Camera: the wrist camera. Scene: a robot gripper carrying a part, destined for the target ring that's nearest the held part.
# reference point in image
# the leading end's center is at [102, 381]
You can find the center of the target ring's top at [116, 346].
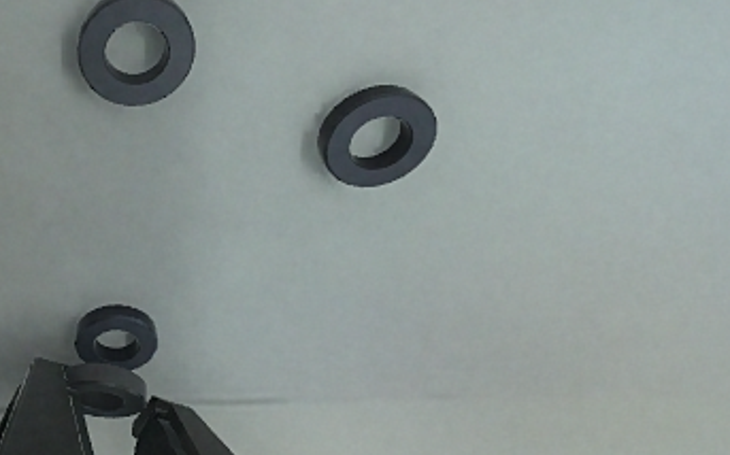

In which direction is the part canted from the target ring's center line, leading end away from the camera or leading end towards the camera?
towards

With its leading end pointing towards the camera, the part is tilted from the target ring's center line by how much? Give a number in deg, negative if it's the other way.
15

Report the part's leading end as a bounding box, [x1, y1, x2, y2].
[58, 362, 147, 399]

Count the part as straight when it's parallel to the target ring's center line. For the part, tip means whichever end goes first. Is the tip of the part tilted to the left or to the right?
The tip is tilted to the right.

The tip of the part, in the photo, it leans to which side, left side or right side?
right

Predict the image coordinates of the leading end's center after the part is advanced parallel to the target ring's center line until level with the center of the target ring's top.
[101, 346]

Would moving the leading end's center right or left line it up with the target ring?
right

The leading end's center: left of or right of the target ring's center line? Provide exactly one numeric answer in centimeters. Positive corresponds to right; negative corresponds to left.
-0.17
